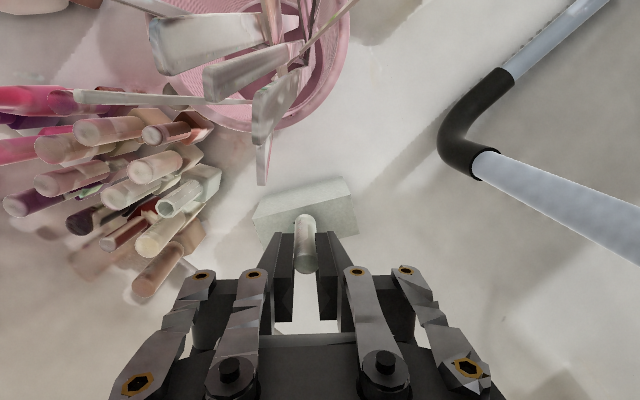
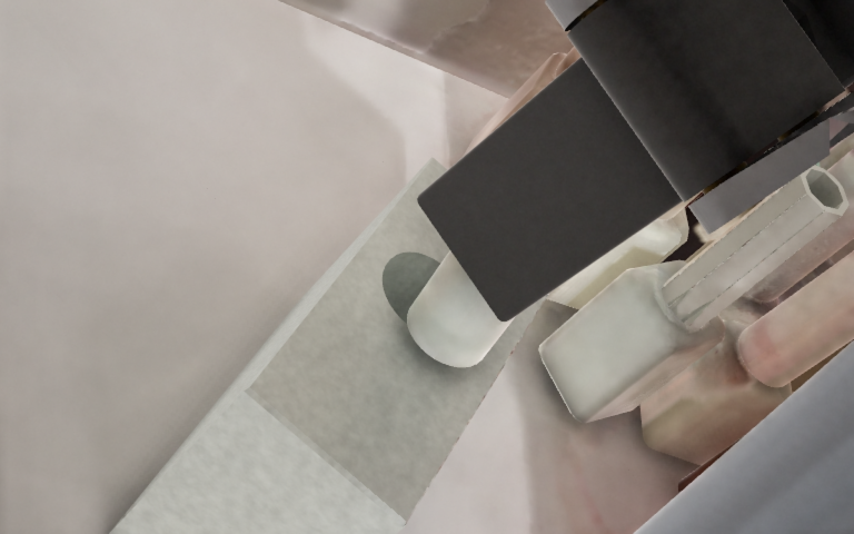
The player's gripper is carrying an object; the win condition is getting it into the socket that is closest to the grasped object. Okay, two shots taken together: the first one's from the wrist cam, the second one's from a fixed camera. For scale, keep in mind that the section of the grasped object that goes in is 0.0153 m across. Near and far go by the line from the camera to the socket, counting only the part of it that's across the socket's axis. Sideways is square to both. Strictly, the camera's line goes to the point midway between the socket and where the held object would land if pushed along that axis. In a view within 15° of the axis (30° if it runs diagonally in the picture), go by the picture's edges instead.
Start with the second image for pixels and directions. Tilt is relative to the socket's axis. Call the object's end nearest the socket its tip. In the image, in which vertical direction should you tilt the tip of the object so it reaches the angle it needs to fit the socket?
Up
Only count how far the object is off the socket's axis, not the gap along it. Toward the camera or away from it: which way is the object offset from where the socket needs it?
Toward
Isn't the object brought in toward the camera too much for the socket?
Yes
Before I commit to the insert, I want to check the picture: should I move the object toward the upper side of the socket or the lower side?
Move it toward the upper side in the picture.
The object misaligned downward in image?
Yes
